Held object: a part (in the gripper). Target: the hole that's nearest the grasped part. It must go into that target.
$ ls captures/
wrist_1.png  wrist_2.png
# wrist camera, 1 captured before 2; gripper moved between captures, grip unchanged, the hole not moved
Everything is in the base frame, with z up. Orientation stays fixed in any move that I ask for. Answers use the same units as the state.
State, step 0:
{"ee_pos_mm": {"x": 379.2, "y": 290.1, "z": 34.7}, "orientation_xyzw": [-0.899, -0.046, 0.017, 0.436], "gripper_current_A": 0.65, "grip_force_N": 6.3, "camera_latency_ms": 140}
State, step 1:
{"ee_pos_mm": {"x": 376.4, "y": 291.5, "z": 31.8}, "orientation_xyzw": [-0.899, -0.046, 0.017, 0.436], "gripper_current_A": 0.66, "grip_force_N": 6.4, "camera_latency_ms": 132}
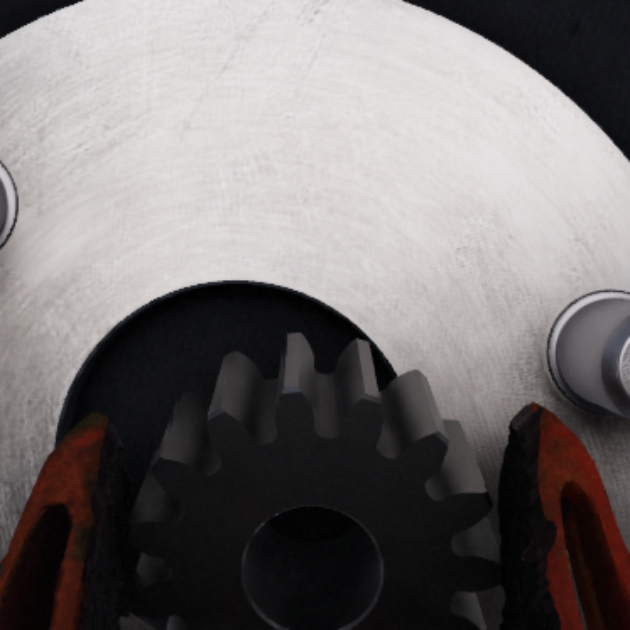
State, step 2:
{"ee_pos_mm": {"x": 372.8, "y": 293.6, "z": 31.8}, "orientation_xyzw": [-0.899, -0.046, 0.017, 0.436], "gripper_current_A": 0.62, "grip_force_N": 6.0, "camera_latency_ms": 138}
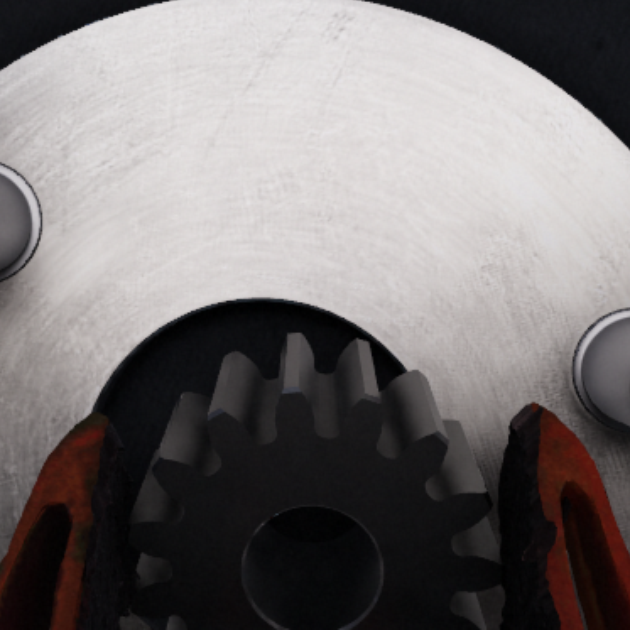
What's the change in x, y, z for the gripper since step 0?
{"x": -6.4, "y": 3.5, "z": -2.9}

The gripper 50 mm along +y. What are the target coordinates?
{"x": 372.8, "y": 343.6, "z": 31.8}

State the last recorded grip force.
6.0 N
